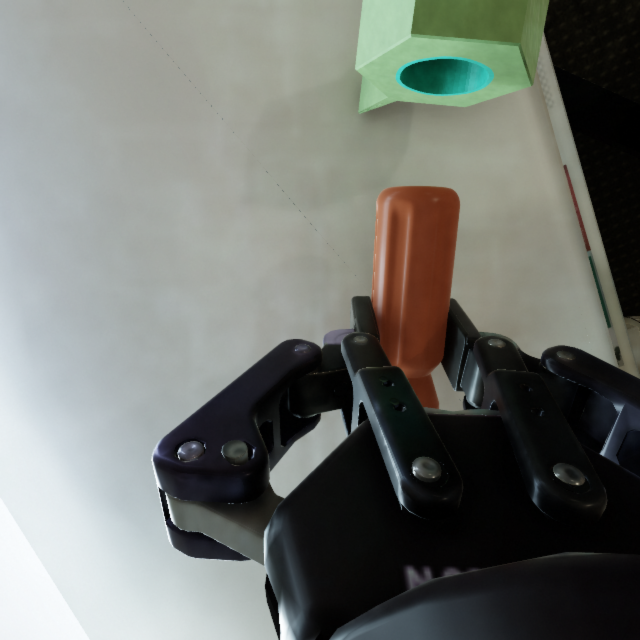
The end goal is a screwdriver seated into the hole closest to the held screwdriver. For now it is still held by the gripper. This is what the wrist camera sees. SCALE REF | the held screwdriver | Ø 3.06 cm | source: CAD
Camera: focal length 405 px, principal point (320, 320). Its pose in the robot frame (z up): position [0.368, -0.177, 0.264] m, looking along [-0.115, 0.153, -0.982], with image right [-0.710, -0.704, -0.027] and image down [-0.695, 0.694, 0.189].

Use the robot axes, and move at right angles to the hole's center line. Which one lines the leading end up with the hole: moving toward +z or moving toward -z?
-z
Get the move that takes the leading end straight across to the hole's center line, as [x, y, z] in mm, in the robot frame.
[-3.7, -3.0, -8.6]
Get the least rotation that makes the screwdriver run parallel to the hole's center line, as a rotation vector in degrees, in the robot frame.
[2, 2, -4]
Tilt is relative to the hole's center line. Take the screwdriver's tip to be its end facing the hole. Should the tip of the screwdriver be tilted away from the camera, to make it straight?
Yes
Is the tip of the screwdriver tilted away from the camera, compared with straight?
No
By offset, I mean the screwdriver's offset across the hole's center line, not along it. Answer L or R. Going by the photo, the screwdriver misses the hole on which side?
L
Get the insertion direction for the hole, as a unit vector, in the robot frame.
[0.62, -0.78, 0.00]
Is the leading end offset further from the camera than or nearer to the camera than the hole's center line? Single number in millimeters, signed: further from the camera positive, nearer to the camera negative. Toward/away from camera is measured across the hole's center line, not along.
-9
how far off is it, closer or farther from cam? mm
closer, 9 mm
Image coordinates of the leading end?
(418, 188)
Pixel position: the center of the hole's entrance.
(443, 78)
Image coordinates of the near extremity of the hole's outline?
(446, 58)
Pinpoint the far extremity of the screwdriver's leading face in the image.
(418, 191)
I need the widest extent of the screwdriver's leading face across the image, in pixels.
75 px
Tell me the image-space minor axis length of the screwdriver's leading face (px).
7 px
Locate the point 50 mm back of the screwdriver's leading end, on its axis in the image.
(407, 320)
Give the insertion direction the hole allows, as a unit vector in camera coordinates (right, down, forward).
[0.11, -0.98, -0.19]
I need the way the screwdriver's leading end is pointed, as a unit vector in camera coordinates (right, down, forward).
[0.03, -0.97, -0.23]
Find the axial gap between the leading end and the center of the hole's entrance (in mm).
41 mm
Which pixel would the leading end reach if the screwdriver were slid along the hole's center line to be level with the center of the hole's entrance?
(436, 67)
